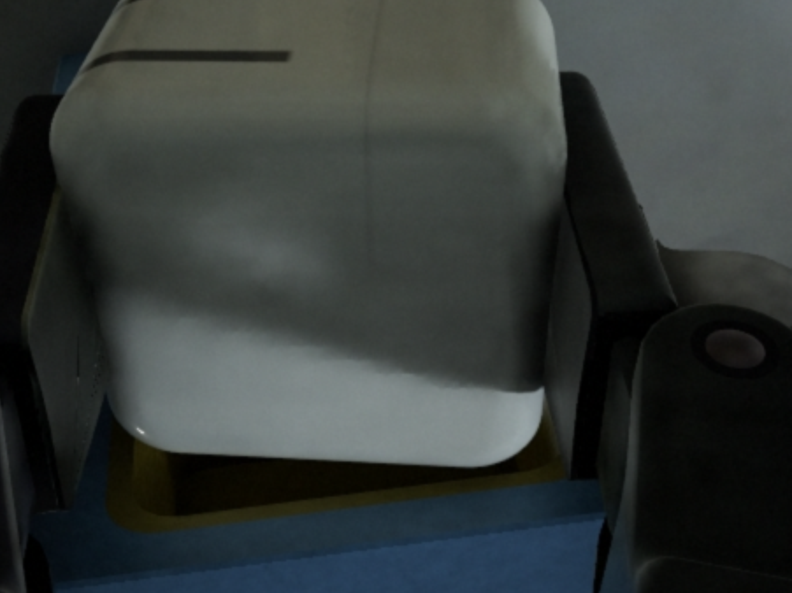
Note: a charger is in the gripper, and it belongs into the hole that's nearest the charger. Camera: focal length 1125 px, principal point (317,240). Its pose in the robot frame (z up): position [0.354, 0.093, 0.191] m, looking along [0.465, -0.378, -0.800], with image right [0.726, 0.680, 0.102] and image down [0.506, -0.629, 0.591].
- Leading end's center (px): (333,382)
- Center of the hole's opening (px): (337,391)
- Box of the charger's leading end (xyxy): [138, 303, 510, 479]
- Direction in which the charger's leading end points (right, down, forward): [0.05, 0.80, 0.60]
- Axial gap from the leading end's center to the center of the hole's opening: 3.1 mm
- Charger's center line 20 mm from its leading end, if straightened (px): (317,242)
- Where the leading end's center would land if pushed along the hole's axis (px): (335,402)
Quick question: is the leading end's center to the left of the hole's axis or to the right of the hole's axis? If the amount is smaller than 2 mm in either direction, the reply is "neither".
neither
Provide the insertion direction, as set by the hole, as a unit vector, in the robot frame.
[0.75, -0.67, 0.00]
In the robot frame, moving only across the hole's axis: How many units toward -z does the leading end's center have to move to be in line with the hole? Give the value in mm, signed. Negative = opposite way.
1.6
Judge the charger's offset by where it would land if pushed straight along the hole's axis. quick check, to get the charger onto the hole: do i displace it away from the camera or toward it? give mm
away from the camera, 1.7 mm
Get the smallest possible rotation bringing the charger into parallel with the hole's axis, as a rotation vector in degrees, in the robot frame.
[0, 0, 2]
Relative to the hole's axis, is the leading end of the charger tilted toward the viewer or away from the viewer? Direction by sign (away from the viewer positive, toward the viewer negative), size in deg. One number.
0
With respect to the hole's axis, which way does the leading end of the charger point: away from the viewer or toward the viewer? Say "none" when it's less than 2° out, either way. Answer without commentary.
none
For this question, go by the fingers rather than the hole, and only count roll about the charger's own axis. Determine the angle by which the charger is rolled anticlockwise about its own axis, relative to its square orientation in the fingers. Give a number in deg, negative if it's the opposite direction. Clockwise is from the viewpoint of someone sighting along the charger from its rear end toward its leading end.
-8
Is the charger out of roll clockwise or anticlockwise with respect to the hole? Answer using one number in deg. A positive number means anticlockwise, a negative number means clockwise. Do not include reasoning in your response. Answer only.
-12
